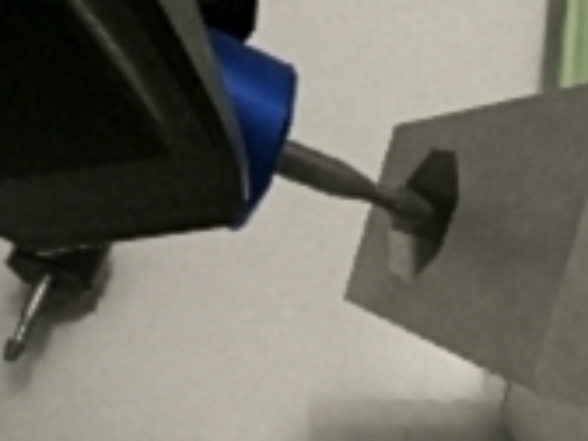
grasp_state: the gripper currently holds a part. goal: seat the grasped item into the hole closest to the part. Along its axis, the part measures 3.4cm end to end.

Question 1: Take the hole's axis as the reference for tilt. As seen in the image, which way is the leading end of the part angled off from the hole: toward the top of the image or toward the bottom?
bottom
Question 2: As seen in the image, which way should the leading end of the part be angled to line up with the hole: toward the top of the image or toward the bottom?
top
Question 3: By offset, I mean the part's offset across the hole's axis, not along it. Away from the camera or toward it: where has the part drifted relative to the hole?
Toward it
